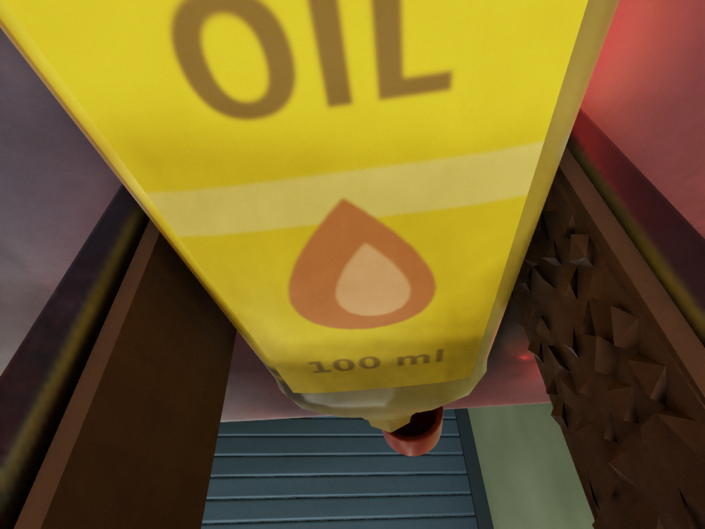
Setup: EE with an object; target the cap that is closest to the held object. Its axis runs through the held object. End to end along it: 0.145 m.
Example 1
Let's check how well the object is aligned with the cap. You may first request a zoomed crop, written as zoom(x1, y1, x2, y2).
zoom(330, 330, 490, 490)
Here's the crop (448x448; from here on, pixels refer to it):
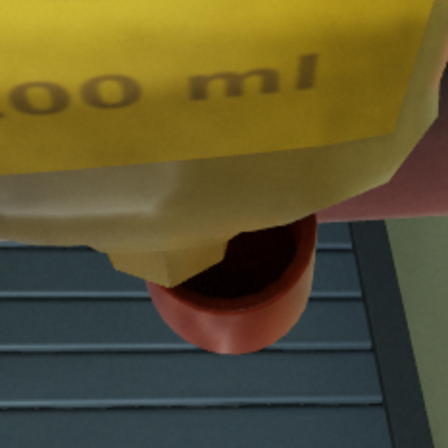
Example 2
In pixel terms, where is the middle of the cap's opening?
(221, 214)
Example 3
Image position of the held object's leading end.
(162, 209)
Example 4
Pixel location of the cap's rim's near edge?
(237, 298)
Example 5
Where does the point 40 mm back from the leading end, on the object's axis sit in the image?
(135, 49)
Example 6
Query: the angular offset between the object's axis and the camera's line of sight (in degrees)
17°
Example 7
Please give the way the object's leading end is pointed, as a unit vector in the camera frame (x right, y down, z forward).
[0.13, 0.59, 0.80]
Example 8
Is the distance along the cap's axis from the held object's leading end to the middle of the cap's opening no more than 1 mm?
No
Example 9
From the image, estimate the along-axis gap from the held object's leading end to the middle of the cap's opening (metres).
0.0041 m
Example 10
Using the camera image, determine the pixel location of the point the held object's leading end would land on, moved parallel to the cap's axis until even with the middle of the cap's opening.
(165, 221)
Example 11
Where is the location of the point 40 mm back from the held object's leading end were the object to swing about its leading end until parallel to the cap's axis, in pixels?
(123, 38)
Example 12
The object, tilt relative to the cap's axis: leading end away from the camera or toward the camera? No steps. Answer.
Away
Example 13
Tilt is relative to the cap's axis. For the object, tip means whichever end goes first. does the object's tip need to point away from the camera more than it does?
no
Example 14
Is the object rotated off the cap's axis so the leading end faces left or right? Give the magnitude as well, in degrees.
Left, 1°
